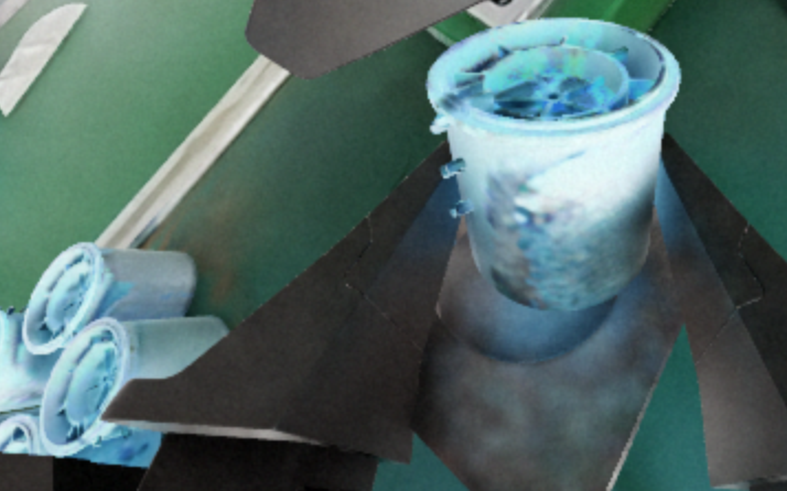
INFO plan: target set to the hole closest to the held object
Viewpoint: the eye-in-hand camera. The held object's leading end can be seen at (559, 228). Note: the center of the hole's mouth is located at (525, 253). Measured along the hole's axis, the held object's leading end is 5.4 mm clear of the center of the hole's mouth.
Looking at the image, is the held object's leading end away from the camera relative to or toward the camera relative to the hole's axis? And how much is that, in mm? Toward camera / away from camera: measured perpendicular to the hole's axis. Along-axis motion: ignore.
Away, 4.4 mm
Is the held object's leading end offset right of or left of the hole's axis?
Right
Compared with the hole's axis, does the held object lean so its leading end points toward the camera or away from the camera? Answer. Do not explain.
Toward
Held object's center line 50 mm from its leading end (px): (552, 78)
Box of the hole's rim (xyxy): [427, 174, 622, 363]
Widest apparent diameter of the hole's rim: 197 px
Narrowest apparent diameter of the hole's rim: 186 px
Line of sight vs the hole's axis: 27°
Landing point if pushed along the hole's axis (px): (558, 238)
